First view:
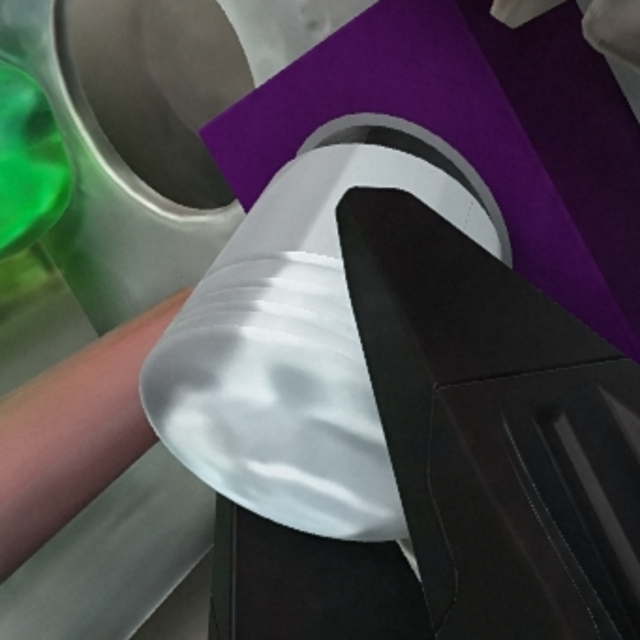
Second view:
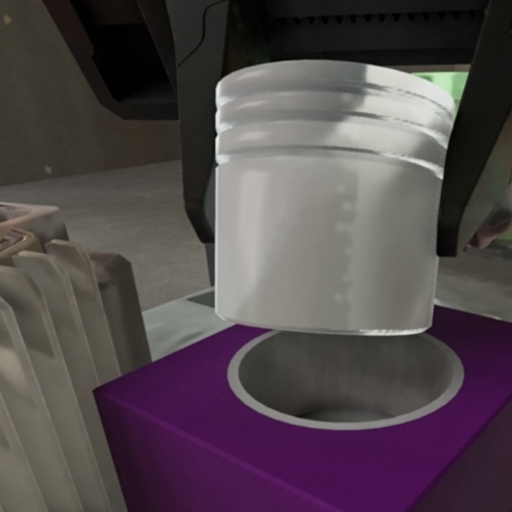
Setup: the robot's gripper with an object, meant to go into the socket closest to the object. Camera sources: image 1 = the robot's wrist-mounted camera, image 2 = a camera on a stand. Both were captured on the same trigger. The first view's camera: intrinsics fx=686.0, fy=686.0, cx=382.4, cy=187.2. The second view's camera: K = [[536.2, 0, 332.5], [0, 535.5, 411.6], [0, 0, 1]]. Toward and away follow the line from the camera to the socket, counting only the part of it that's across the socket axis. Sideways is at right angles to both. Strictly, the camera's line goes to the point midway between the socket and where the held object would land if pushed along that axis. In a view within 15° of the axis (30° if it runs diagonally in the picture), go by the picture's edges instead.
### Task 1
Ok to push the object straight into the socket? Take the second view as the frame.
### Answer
Not yet. Tilt the object's rear end 4° to the left and 18° nearer to the camera, pivoting on its leading end. Move the object 4.5 mm to the right and 1.9 mm nearer to the camera. Then push it straight in.
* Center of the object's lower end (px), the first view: [378, 247]
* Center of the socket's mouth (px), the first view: [389, 238]
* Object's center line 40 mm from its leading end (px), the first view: [295, 438]
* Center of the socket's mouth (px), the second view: [345, 363]
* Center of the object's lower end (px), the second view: [323, 321]
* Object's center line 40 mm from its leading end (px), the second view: [335, 112]
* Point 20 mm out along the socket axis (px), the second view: [345, 273]
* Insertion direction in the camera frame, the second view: [0.01, 0.84, 0.54]
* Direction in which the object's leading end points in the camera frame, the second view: [-0.06, 0.97, 0.25]
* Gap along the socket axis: 9.0 mm
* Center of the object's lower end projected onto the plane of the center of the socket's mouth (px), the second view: [324, 360]
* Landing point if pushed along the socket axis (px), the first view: [403, 226]
